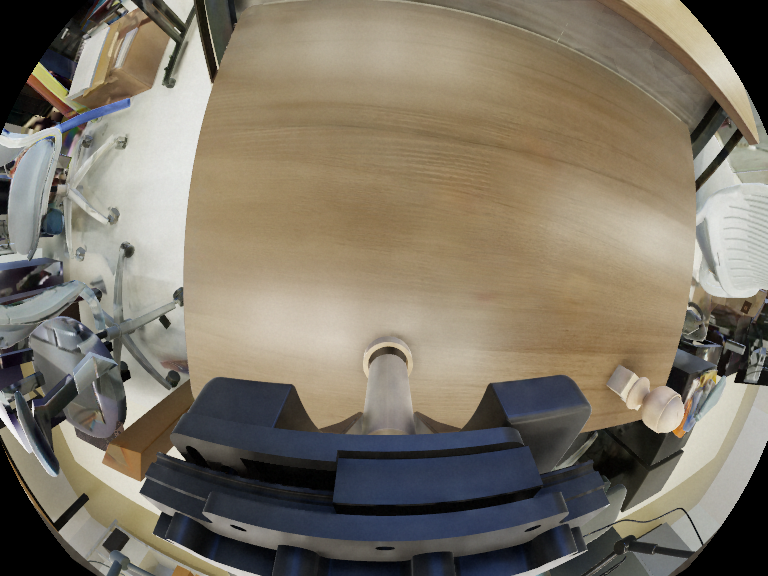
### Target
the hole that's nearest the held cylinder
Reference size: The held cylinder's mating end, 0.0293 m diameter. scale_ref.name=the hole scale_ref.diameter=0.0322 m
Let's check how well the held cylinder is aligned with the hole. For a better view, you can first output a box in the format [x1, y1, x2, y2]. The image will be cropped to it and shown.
[310, 340, 450, 480]
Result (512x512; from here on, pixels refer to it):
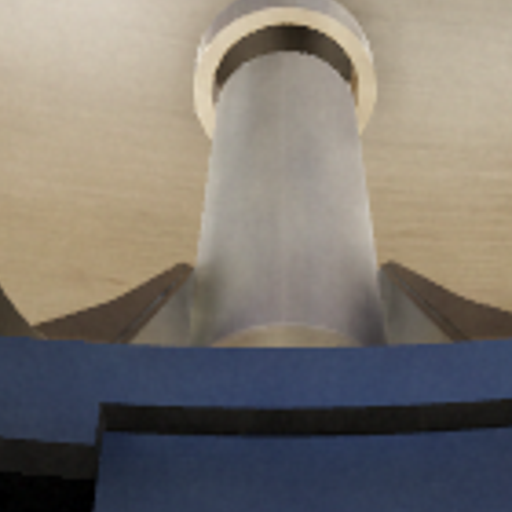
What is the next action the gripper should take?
Swing the held cylinder's tail end 2° toward the viewer, pivoting on its leading end. Then push it straight in.
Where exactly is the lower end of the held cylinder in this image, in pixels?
(285, 112)
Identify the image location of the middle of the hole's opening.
(285, 92)
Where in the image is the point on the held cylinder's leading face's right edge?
(355, 108)
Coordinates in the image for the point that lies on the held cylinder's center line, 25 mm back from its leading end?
(286, 172)
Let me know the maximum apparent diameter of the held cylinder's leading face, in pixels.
138
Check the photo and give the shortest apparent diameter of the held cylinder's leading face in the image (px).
120
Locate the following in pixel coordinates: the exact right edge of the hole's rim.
(359, 86)
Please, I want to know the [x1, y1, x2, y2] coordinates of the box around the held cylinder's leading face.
[216, 50, 355, 171]
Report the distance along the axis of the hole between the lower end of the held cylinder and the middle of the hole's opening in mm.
10.4 mm
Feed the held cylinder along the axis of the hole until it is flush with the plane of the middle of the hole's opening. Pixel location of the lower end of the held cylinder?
(284, 92)
